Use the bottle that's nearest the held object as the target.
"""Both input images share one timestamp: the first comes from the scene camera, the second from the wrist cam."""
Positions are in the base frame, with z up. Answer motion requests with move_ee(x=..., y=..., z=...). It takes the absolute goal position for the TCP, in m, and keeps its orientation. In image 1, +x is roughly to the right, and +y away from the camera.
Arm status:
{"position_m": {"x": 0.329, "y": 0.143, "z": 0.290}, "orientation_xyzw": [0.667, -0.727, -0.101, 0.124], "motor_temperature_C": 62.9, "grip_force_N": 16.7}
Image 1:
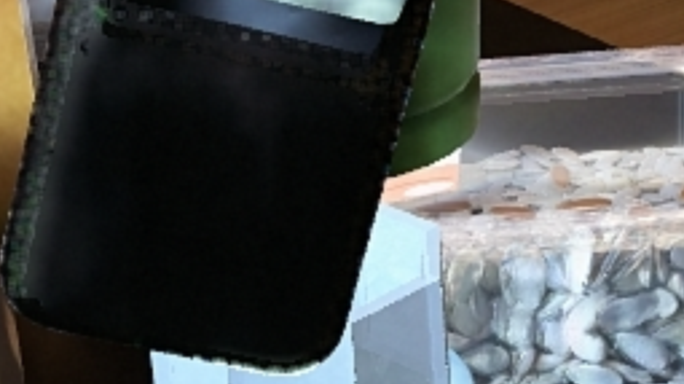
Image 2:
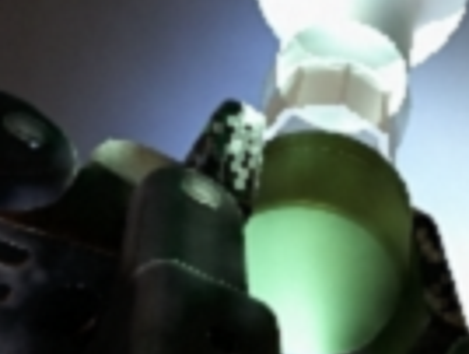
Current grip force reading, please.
16.7 N
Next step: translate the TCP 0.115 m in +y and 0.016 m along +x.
move_ee(x=0.345, y=0.258, z=0.290)
